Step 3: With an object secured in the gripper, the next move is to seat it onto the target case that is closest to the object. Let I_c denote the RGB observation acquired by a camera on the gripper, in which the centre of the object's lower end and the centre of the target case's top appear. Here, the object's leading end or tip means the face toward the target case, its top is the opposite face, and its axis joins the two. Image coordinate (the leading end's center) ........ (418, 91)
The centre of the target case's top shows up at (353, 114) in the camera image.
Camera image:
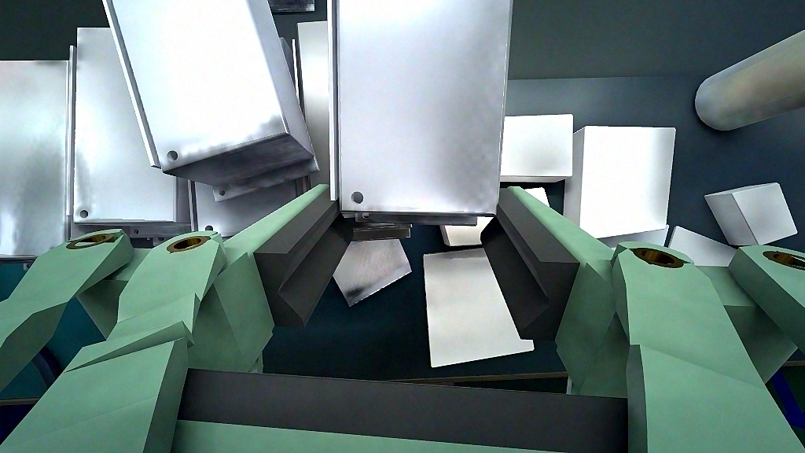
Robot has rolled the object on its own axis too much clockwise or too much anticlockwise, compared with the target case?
clockwise
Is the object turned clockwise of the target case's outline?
Yes.
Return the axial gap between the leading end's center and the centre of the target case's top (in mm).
25.1
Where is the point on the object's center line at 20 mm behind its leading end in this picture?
(417, 69)
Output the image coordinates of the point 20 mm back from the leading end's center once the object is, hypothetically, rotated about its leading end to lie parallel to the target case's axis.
(423, 59)
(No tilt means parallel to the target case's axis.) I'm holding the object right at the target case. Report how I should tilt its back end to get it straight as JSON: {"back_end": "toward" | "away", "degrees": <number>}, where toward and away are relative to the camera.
{"back_end": "away", "degrees": 8.5}
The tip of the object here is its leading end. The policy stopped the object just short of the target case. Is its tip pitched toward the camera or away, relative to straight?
Its tip is pitched away from the camera.
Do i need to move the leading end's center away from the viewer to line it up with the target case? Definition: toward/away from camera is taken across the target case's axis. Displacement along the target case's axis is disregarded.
Yes
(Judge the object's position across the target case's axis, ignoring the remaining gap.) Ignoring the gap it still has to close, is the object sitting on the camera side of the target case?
Yes
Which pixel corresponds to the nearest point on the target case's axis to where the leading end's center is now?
(342, 86)
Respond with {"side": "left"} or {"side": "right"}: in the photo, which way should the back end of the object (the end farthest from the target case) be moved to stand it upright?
{"side": "right"}
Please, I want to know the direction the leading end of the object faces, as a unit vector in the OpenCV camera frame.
[0.08, -0.14, 0.99]
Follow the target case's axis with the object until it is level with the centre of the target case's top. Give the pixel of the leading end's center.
(415, 118)
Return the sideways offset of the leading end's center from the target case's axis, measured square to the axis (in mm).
31.5
